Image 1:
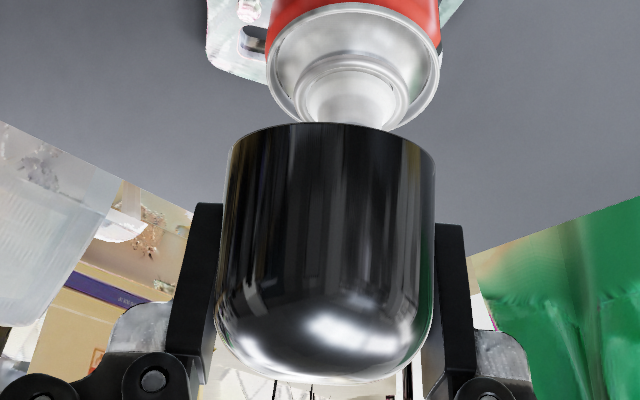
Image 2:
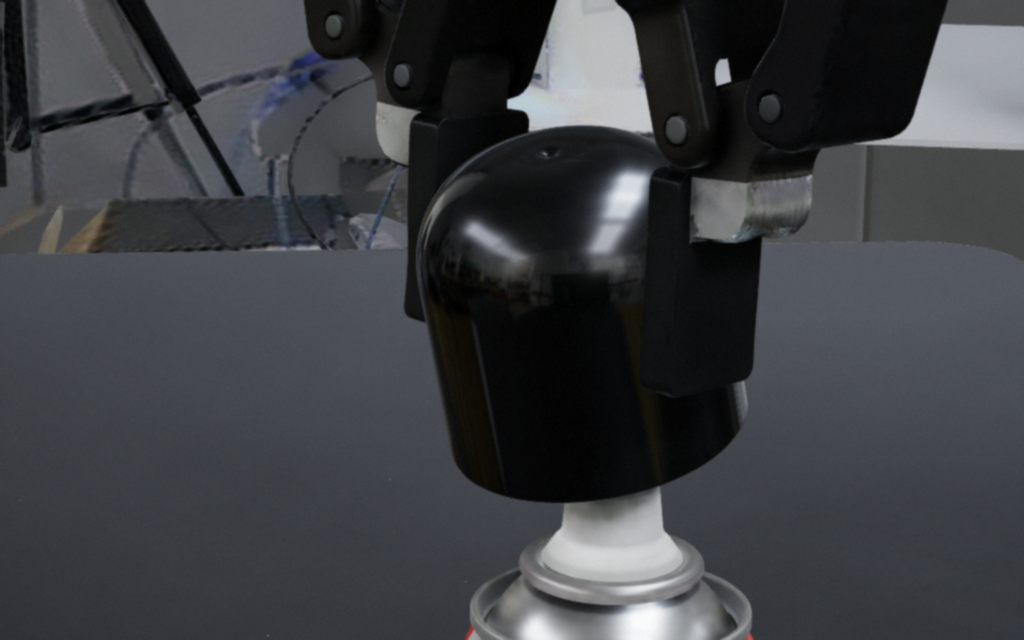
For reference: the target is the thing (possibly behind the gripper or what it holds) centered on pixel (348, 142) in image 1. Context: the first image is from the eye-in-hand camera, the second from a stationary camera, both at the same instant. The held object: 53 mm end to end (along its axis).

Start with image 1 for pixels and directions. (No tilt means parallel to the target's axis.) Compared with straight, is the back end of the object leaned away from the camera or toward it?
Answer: Away from the camera
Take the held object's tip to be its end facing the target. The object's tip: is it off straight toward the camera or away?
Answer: Toward, by 15.0°.
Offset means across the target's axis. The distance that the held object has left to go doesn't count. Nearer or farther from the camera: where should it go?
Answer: farther
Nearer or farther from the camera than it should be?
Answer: nearer
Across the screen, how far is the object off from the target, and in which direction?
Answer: 4 mm to the left
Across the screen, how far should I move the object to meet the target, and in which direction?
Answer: 4 mm to the right
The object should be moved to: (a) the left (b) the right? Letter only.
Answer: b
